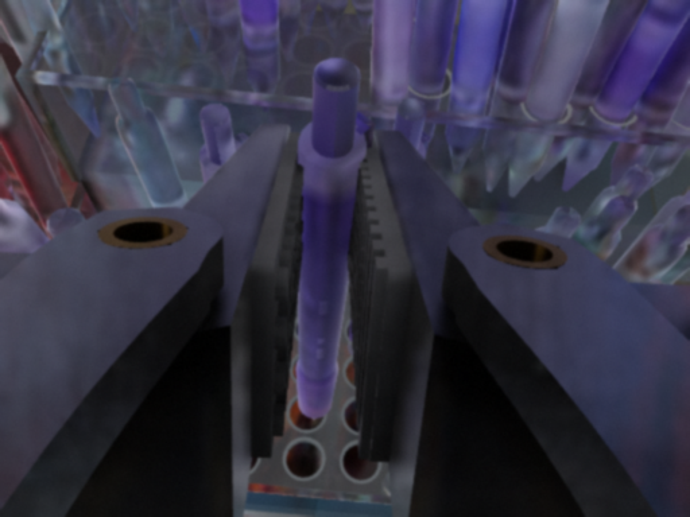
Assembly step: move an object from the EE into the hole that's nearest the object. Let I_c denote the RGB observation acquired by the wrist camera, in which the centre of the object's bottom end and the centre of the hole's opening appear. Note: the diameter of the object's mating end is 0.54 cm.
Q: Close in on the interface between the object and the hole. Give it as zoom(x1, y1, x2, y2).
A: zoom(240, 350, 380, 490)
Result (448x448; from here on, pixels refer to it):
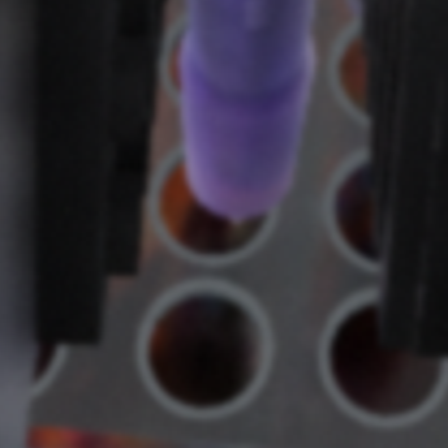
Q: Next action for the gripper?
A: Tilt the object's tail end 2 degrees toward the bottom of the picture, pivoting on its bottom. Move the object 2.3 mm to the left and 2.5 mm toward the top of the picture. Then guide it straight in.
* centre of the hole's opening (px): (214, 198)
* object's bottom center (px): (236, 215)
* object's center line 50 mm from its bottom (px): (248, 31)
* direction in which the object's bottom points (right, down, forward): [-0.06, 0.52, 0.85]
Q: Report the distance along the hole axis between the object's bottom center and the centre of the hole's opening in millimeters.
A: Hard to tell from nearly end-on: roughly 0 to 17 mm. A side view would help.
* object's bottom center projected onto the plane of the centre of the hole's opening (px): (236, 223)
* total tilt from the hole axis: 2 degrees
